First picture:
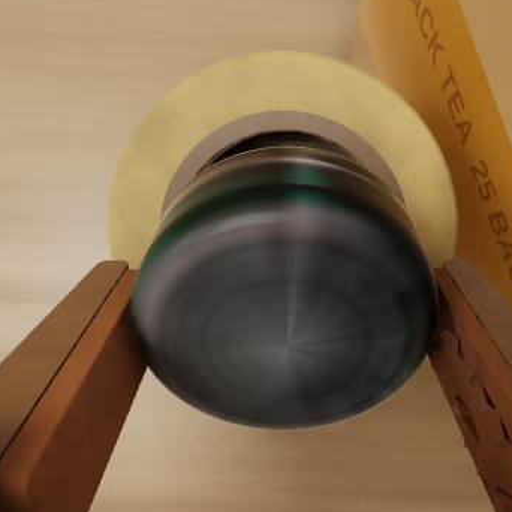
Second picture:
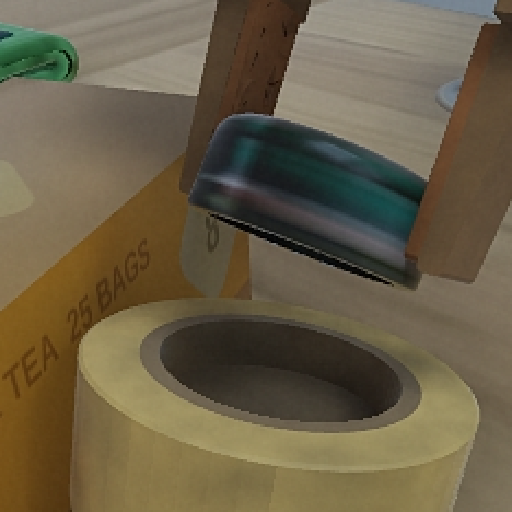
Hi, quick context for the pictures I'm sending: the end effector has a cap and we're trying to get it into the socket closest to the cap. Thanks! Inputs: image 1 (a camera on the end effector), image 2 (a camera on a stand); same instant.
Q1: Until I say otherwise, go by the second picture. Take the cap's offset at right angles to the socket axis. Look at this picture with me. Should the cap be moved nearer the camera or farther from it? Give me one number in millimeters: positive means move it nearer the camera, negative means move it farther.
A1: +0.8 mm
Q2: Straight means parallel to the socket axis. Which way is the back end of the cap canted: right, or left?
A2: It's canted right.
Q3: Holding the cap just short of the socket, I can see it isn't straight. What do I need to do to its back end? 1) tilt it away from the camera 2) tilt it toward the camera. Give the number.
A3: 2
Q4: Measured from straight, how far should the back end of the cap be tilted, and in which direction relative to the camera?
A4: 17°, toward the camera
